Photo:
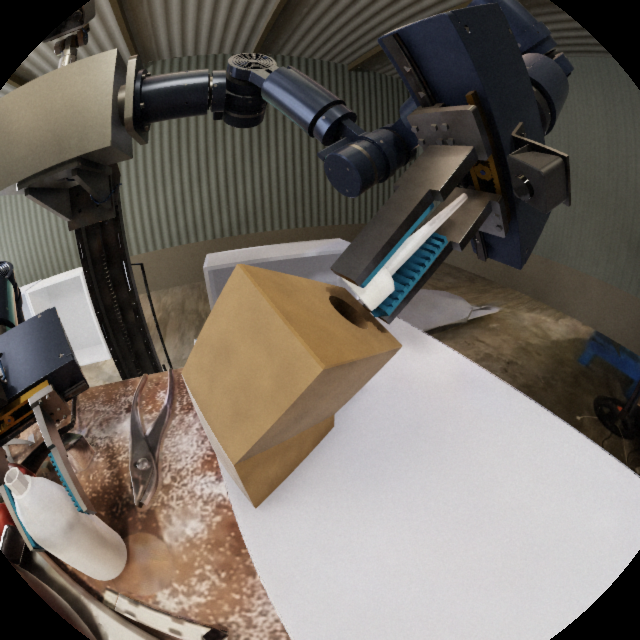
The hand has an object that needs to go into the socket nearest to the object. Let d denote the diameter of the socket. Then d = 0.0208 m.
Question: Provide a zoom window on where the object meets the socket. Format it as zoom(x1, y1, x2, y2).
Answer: zoom(240, 160, 460, 380)
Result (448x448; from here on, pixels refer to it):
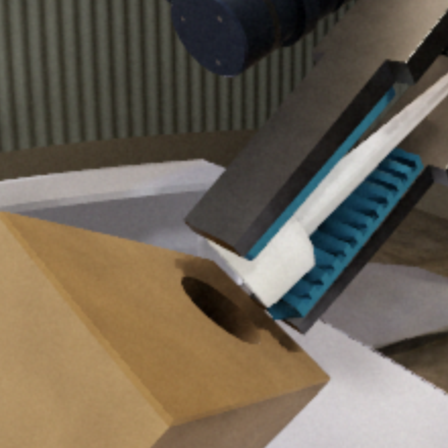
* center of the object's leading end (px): [237, 273]
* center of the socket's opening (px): [222, 309]
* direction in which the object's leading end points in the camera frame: [-0.74, 0.66, 0.13]
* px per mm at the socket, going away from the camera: 1.3
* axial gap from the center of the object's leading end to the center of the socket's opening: 7.3 mm
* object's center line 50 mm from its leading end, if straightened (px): [387, 85]
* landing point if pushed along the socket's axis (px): [216, 299]
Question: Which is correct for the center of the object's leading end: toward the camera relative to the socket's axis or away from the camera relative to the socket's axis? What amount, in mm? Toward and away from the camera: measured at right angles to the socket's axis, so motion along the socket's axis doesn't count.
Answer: away, 2.8 mm
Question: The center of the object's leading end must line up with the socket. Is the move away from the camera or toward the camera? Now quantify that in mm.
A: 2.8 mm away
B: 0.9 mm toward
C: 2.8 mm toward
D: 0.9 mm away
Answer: C
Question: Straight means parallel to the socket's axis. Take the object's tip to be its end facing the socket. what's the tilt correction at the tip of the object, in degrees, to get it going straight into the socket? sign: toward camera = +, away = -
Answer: -13.6°
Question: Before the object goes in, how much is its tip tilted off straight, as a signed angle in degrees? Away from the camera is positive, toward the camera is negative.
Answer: -13.6°
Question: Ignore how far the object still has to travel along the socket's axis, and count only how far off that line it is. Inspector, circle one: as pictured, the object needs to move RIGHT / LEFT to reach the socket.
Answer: Right
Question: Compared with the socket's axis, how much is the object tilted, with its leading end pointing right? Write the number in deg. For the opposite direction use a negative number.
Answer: -8.9
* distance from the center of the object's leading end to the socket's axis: 3.6 mm
